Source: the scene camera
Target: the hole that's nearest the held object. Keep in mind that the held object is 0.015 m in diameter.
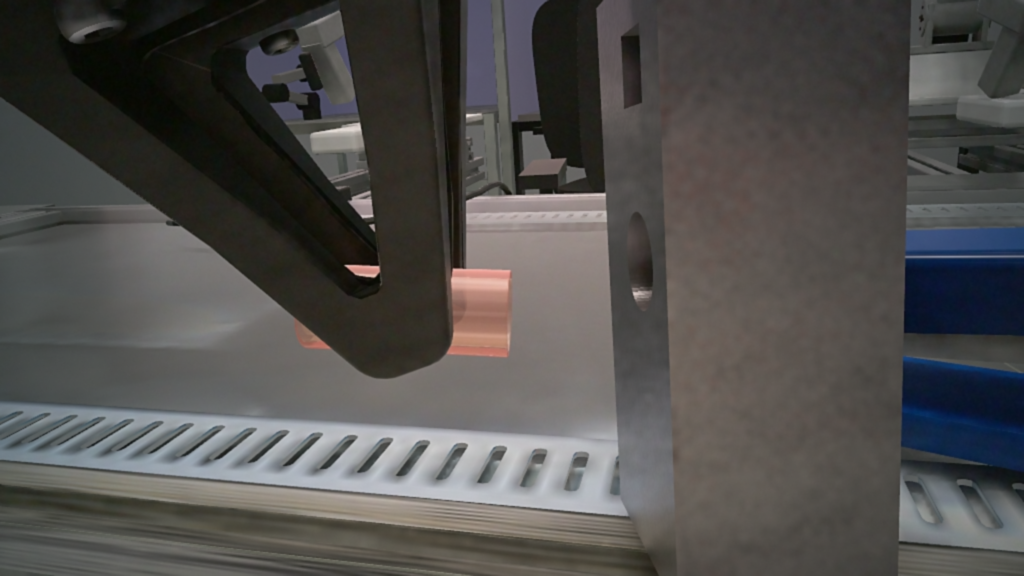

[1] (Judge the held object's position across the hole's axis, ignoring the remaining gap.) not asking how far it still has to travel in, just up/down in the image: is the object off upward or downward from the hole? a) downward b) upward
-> a
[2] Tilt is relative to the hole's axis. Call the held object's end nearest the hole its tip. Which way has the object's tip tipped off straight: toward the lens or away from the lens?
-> Toward the lens, by 6.5°.
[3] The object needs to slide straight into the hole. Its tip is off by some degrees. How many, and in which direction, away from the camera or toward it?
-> 6.5 degrees, toward the camera.
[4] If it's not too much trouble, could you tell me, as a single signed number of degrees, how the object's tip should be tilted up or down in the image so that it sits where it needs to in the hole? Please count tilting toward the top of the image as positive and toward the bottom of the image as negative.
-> +6.8°
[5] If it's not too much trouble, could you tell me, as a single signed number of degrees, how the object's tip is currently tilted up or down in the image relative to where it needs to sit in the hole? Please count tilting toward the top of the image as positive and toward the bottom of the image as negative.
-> -6.8°
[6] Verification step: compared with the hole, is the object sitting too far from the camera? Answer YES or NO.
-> YES
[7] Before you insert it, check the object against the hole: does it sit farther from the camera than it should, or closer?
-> Farther
